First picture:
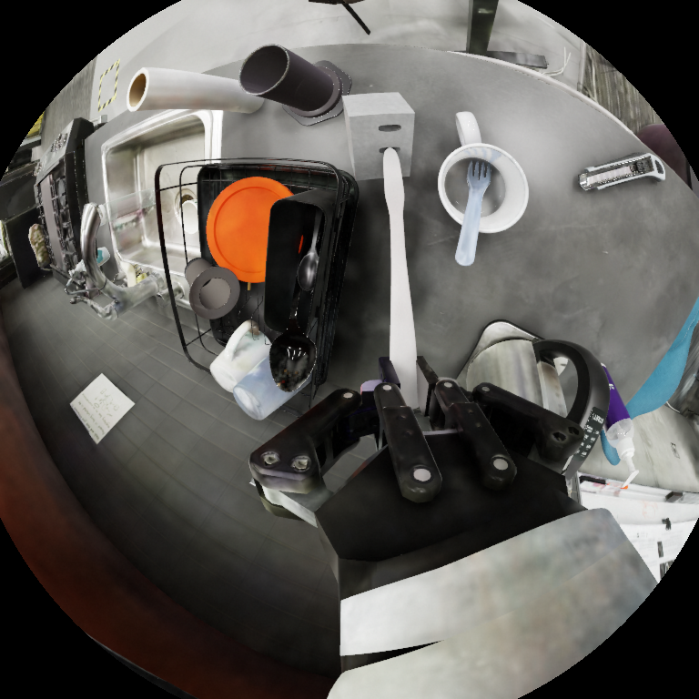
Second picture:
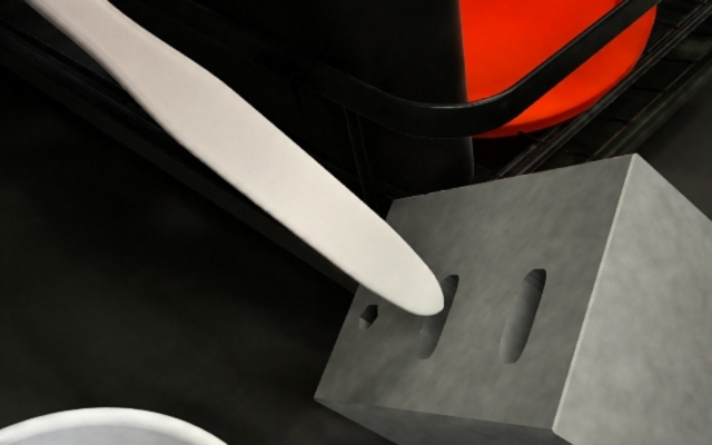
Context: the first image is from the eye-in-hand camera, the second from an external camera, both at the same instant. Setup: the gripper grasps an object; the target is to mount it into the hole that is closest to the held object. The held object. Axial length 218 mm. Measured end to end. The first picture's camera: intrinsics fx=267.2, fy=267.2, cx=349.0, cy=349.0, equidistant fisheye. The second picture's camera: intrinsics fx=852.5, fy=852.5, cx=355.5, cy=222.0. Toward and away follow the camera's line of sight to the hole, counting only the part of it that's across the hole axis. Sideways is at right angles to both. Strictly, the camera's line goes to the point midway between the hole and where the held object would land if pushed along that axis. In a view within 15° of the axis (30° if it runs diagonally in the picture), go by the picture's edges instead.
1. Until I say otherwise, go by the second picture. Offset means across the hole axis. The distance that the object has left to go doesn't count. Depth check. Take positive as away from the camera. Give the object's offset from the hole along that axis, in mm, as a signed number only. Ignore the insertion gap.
-3.6
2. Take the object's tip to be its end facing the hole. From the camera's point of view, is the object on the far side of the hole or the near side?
The near side
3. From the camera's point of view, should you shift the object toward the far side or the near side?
The far side
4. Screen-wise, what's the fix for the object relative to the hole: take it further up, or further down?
Take it further down on the screen.
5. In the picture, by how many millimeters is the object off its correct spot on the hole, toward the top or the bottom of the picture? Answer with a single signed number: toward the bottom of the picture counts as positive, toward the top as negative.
-1.8 mm
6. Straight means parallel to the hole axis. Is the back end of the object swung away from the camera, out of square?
Yes
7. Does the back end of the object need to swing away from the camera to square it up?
No
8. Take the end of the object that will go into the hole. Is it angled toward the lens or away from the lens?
Toward the lens
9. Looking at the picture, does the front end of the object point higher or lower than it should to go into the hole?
lower
